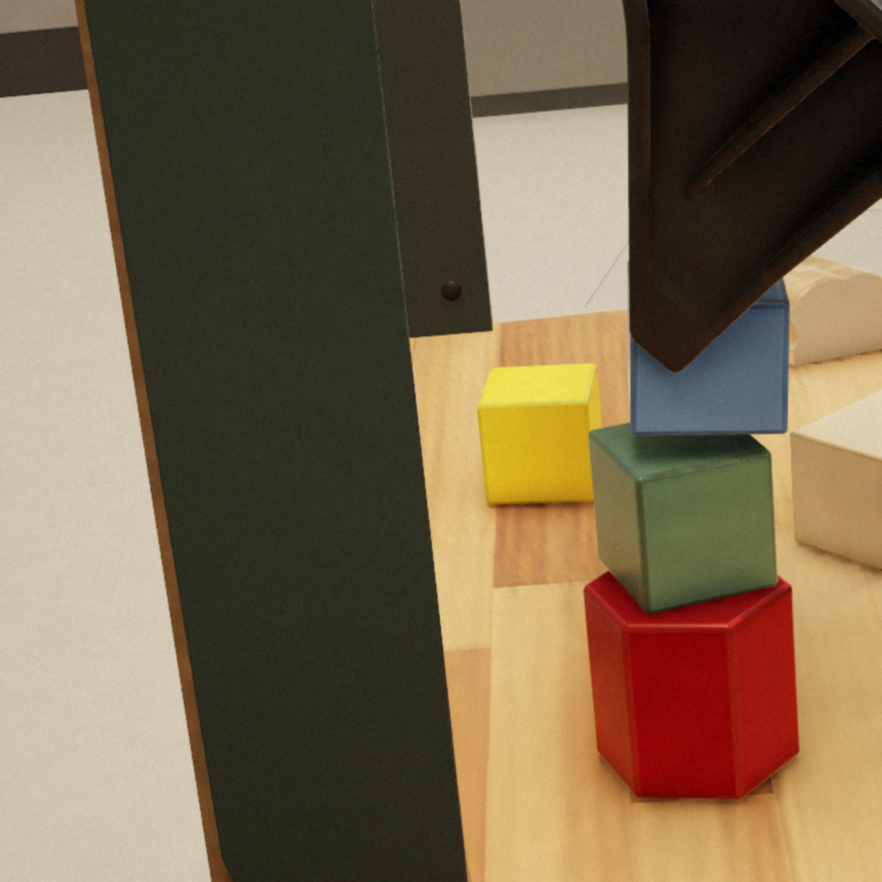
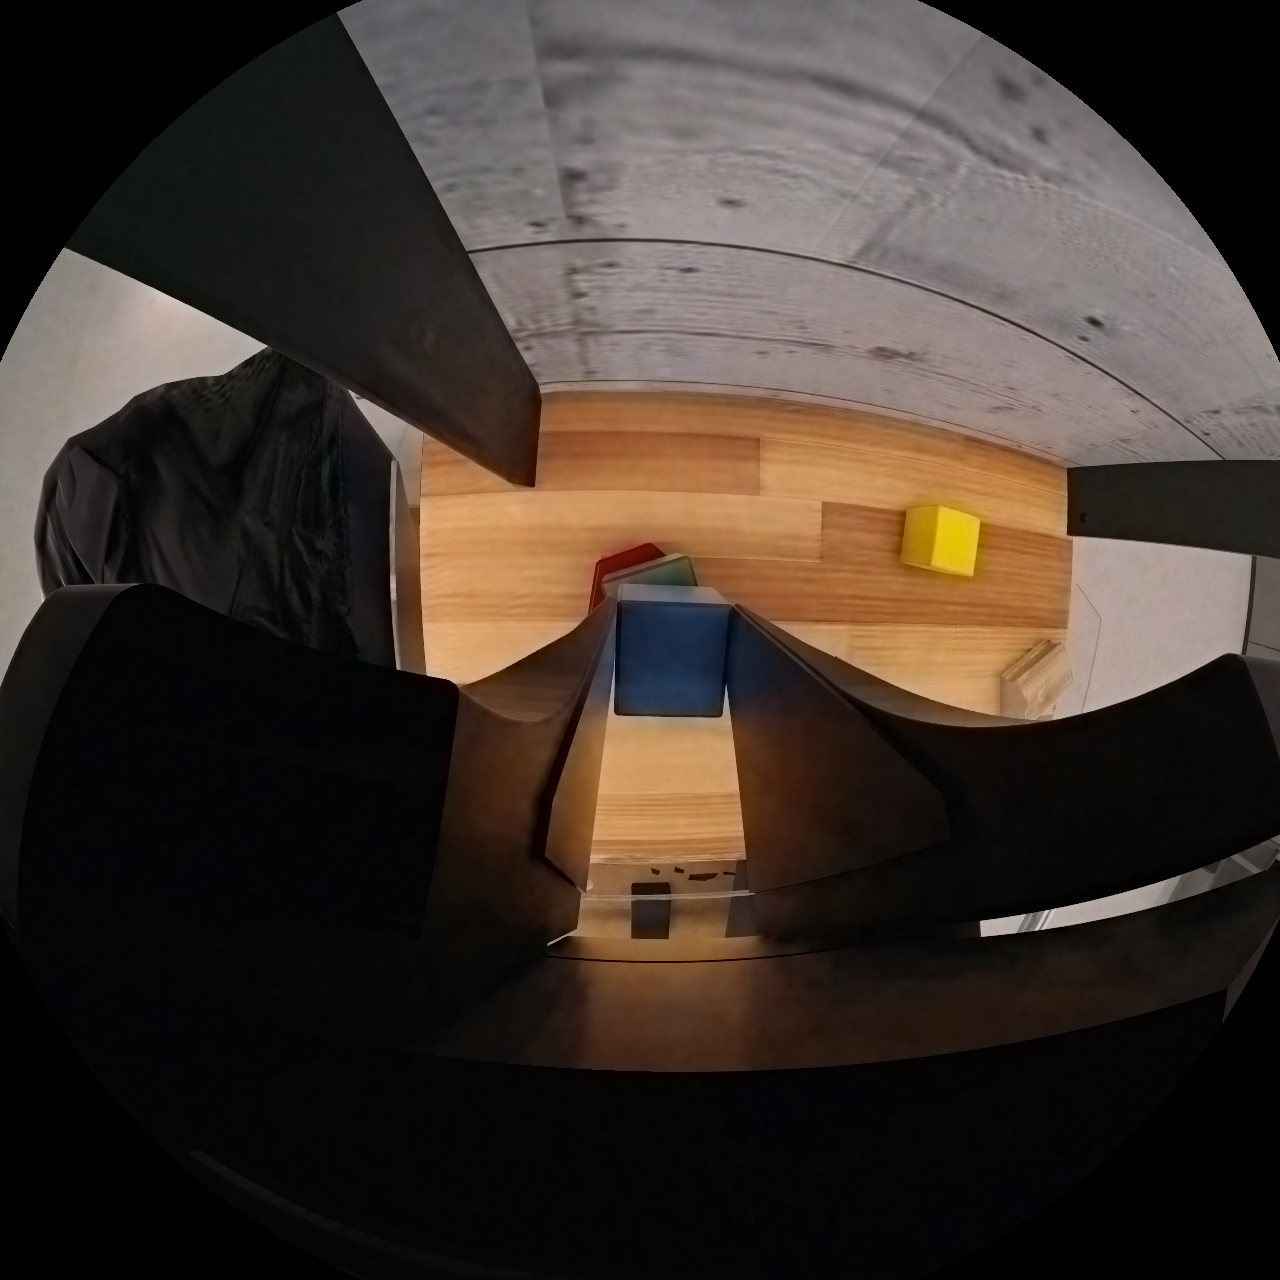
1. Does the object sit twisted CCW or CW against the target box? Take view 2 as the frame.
It sits twisted 19.3° CW.
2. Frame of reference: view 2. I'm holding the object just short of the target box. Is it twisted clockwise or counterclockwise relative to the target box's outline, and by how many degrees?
Clockwise, 19.3 degrees.
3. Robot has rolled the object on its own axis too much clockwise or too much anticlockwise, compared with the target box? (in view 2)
clockwise
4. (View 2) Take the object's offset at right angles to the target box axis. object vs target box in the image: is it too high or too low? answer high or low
low
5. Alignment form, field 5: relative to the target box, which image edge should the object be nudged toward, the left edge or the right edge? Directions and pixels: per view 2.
Left edge
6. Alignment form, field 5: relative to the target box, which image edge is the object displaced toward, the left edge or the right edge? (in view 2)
Right edge
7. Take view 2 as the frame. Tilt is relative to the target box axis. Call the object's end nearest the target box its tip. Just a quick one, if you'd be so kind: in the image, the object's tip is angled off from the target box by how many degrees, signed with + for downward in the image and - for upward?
-3.8°
